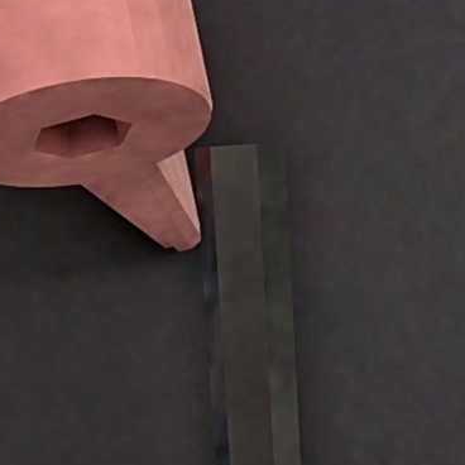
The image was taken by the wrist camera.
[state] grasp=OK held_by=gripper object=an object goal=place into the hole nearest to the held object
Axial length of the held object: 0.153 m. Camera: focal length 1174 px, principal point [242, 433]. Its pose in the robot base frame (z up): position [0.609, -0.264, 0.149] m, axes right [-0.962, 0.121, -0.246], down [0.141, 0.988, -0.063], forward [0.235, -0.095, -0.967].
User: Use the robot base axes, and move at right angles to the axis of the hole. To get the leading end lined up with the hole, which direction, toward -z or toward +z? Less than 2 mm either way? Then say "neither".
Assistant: neither
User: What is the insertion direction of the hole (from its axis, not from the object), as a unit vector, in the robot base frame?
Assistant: [0.08, -1.00, 0.00]
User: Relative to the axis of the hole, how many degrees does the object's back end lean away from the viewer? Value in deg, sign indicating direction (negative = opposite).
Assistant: 20
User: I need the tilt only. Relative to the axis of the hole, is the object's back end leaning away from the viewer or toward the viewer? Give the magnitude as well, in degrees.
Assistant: Away, 20 degrees
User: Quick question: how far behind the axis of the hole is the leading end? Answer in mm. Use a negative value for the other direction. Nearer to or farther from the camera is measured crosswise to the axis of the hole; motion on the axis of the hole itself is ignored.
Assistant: -2.0
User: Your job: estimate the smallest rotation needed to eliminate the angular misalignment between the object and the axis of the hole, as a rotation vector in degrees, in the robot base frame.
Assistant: [17, 1, 13]
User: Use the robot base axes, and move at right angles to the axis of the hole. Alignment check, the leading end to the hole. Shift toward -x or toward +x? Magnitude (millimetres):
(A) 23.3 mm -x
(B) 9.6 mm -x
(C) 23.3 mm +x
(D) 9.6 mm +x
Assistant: D
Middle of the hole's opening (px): [82, 137]
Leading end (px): [239, 145]
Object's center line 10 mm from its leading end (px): [248, 309]
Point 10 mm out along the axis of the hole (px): [112, 290]
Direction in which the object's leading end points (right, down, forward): [-0.06, -0.97, -0.23]
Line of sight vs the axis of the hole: 68 degrees
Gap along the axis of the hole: 3.2 mm
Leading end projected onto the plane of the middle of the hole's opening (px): [228, 95]
